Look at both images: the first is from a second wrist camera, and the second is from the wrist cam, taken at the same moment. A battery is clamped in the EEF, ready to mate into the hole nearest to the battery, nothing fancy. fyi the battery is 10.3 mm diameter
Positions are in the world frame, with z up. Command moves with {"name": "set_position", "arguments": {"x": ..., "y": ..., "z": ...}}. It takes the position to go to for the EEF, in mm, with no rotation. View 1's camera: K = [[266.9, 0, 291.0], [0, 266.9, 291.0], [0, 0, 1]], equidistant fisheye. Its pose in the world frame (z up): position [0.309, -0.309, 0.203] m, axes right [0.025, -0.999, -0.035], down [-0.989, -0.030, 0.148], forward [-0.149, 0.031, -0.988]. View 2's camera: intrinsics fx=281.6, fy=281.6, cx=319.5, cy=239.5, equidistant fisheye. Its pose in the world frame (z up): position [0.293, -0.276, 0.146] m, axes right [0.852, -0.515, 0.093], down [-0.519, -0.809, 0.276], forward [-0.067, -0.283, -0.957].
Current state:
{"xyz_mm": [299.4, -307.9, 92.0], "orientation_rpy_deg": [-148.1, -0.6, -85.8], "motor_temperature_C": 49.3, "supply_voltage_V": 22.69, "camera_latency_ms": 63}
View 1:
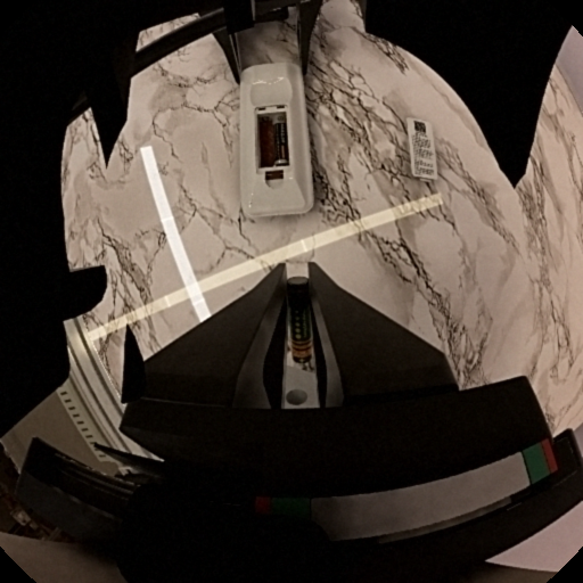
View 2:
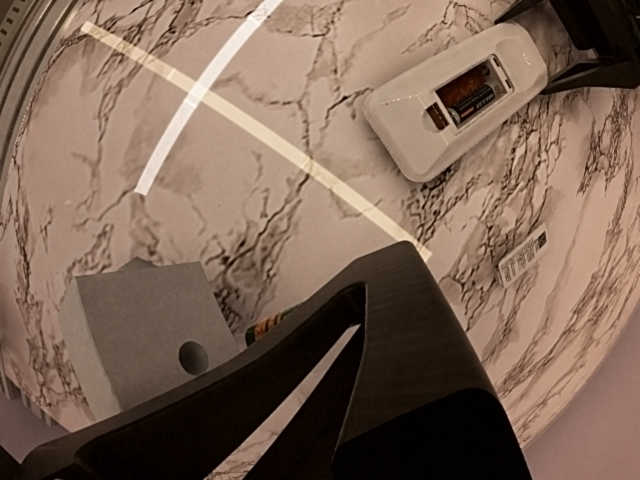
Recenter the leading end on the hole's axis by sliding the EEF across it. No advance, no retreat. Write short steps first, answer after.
Now at [299.4, -307.9, 92.0]
Move by [-1.0, 4.2, 2.2]
x: 299.4 - 1.0 = 298.4
y: -307.9 + 4.2 = -303.7
z: 92.0 + 2.2 = 94.2
Final answer: {"name": "set_position", "arguments": {"x": 298.4, "y": -303.7, "z": 94.2}}
